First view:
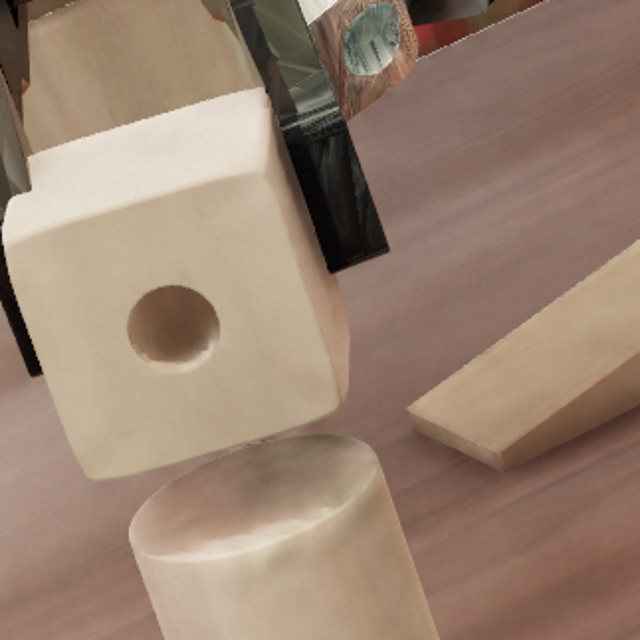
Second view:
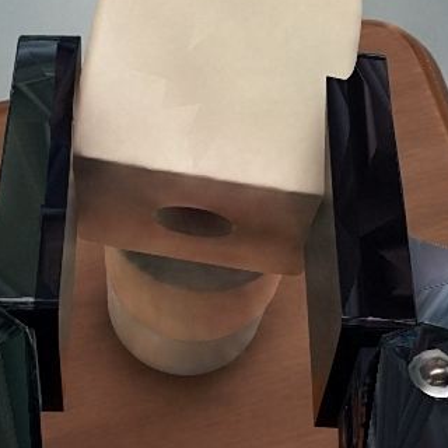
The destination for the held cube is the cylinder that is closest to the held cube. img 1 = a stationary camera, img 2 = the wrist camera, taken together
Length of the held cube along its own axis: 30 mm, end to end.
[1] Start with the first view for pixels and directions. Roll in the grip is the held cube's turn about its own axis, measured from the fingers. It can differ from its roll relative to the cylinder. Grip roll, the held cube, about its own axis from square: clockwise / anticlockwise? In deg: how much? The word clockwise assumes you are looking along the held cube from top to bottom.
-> clockwise, 8 degrees
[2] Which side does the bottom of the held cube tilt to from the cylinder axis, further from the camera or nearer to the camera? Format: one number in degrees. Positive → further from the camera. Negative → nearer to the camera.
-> -1
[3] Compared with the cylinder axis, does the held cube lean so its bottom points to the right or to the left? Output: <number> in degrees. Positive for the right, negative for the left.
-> 0
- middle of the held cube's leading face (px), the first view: (222, 406)
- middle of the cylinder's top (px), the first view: (251, 493)
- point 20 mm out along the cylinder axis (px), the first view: (195, 332)
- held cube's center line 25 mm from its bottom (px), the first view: (149, 200)
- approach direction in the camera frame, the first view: [0.32, 0.88, 0.35]
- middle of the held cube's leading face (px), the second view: (205, 163)
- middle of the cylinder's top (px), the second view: (203, 191)
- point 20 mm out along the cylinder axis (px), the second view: (210, 132)
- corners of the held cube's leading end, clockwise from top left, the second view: (115, 52), (330, 89), (302, 282), (74, 241)
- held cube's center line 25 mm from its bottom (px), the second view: (218, 80)
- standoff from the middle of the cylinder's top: 10.7 mm
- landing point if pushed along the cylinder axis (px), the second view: (202, 193)
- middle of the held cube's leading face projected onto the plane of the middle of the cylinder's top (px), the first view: (252, 492)
